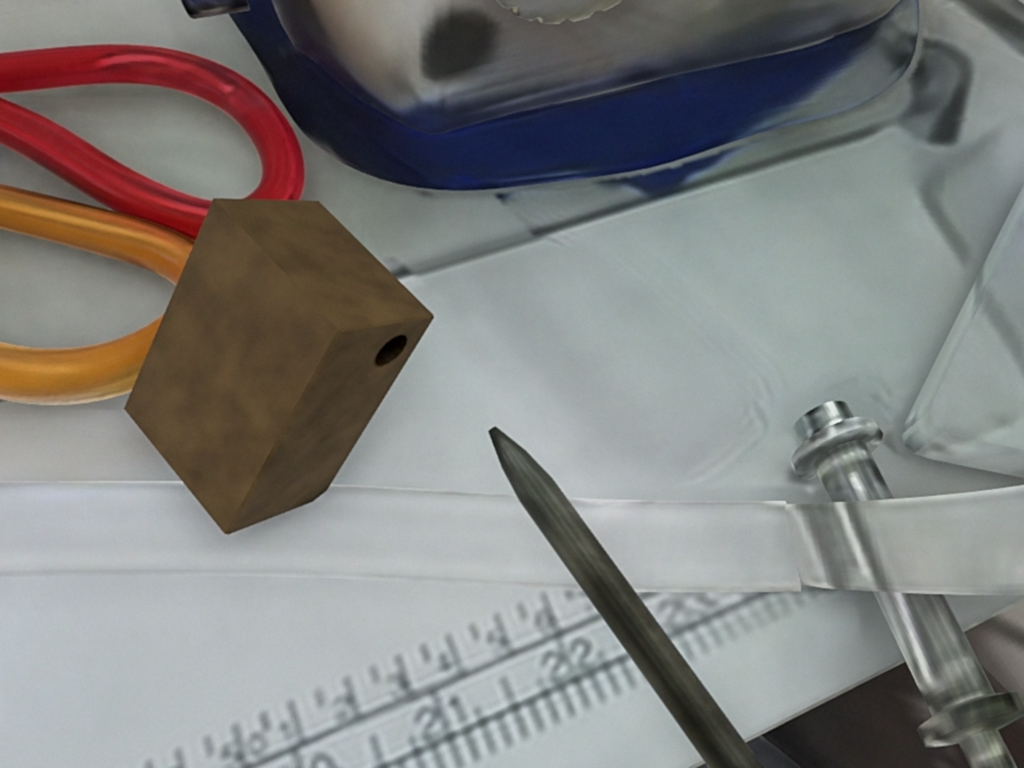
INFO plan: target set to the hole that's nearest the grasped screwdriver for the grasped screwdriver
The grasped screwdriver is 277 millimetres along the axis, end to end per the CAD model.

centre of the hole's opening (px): (391, 350)
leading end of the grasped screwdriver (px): (491, 428)
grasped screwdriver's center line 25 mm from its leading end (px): (583, 559)
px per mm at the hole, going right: 5.8
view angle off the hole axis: 66 deg
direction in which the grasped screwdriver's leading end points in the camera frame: [-0.57, -0.79, 0.23]
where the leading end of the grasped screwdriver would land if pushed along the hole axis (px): (395, 329)
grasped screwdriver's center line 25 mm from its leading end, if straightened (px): (603, 541)
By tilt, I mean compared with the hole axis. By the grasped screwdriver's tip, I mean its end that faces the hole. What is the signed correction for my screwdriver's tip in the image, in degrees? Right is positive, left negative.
-9°
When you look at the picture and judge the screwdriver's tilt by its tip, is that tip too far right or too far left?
The tip is too far right.
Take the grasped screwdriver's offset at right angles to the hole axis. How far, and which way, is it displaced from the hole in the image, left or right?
3 mm right
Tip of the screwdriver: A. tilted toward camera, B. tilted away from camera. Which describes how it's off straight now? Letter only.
A
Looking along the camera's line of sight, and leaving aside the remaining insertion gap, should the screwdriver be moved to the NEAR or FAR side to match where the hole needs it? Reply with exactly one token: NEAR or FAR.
FAR
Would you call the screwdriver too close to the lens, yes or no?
Yes
